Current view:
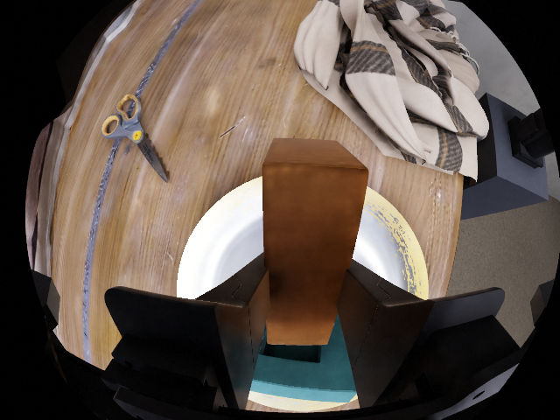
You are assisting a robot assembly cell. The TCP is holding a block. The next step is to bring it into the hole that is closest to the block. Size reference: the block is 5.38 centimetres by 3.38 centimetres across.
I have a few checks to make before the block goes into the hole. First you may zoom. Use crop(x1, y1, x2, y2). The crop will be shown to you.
crop(160, 90, 470, 400)
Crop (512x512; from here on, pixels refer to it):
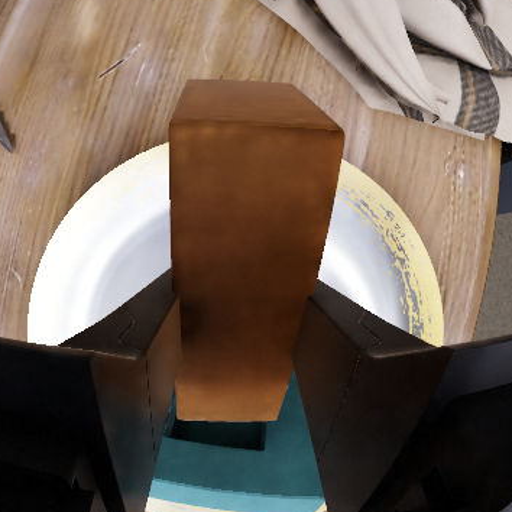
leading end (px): (226, 364)
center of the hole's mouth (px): (224, 385)
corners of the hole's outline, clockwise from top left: (192, 331), (272, 341), (264, 451), (163, 436)
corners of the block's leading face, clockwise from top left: (186, 315), (263, 316), (276, 422), (176, 421)
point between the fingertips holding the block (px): (228, 281)
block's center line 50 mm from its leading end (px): (236, 260)
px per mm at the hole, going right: 2.4
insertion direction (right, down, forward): [-0.02, 0.89, 0.45]
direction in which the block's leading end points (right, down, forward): [-0.02, 0.89, 0.45]
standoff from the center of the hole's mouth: 17.3 mm
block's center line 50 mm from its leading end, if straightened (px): (236, 260)
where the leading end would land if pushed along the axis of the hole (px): (223, 388)
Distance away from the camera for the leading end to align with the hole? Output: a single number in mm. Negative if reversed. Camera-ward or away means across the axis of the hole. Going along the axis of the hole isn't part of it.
1.7
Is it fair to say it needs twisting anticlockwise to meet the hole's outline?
No
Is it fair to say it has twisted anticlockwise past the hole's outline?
Yes
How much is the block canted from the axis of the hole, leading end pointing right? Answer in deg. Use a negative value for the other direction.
0
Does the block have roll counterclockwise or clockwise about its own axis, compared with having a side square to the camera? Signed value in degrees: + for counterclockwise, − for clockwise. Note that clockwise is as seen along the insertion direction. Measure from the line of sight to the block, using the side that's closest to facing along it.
6
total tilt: 0°
